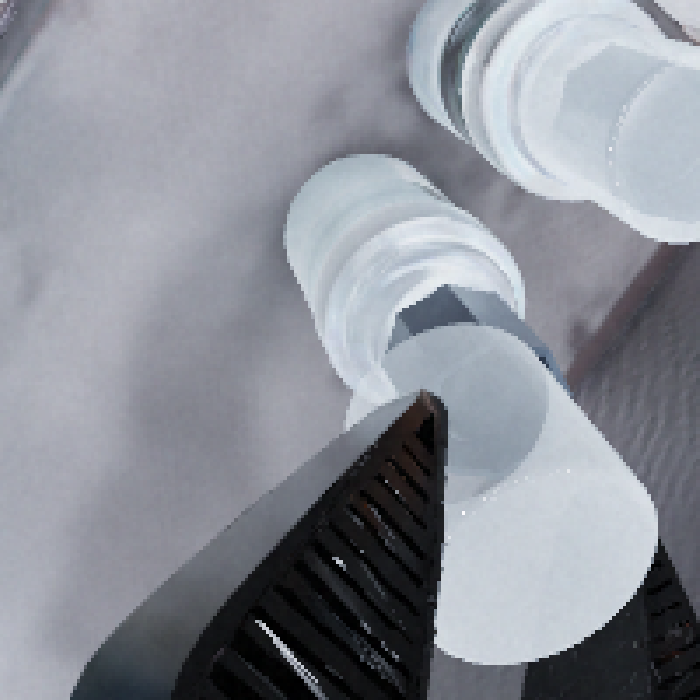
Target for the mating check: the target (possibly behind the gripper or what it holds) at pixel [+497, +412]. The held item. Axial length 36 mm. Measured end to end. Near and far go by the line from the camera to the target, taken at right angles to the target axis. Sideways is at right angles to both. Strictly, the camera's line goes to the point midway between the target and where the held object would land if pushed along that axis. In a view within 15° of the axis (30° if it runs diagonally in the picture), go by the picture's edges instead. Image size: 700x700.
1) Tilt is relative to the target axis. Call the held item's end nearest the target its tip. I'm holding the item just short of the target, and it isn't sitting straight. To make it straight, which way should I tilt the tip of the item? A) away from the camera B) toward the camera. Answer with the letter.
A
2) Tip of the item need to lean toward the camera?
No
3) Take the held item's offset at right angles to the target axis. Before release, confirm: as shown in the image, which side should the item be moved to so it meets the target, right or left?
Right
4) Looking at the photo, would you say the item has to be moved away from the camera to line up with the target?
Yes
